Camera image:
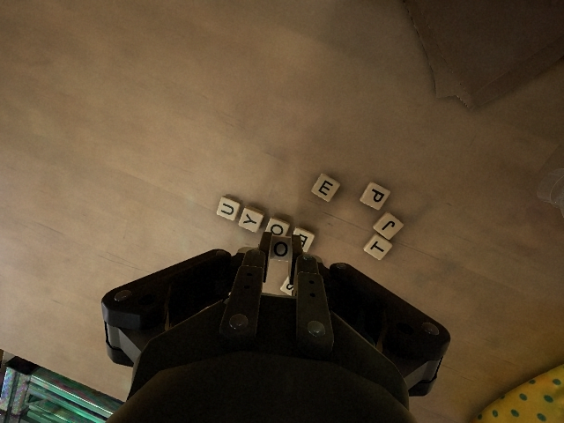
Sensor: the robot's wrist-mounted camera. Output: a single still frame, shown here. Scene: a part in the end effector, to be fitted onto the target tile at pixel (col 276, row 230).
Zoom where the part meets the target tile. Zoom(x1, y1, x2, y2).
zoom(230, 200, 330, 300)
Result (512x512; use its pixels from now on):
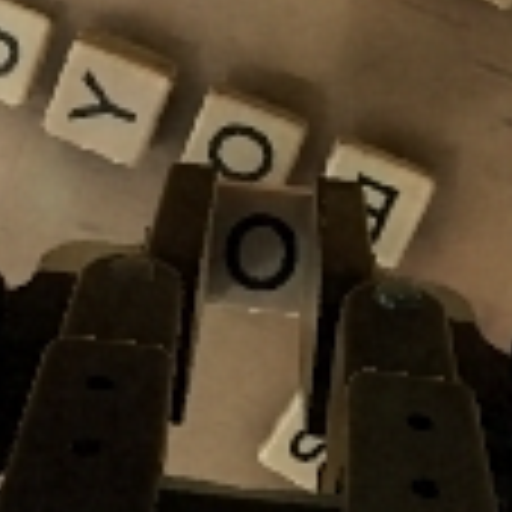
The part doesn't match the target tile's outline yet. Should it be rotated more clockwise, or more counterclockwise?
It should be rotated more clockwise.
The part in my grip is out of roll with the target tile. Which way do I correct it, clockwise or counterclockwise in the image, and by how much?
Clockwise, by 16°.
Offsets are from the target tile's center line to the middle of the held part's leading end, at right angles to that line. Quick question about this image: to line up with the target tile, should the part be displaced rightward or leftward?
It should be displaced leftward.
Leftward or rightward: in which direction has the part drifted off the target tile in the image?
Rightward
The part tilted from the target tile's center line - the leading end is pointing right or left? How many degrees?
Unclear from this view: probably between 4° left and 24° right. I'd look again from closer, or from another side.
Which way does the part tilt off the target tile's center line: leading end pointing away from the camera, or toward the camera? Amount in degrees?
Hard to tell from this view: probably between 4° toward and 24° away. I'd look again from closer, or from another side.
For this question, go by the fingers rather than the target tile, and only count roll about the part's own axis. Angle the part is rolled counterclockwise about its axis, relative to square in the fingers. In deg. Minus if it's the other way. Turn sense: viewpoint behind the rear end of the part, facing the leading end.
+1
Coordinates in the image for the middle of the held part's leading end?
(261, 243)
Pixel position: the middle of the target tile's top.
(239, 155)
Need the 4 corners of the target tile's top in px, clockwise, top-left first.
(208, 87), (309, 128), (269, 221), (171, 181)
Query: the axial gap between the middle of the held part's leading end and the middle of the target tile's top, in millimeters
31.0
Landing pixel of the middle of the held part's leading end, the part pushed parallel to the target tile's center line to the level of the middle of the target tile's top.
(280, 172)
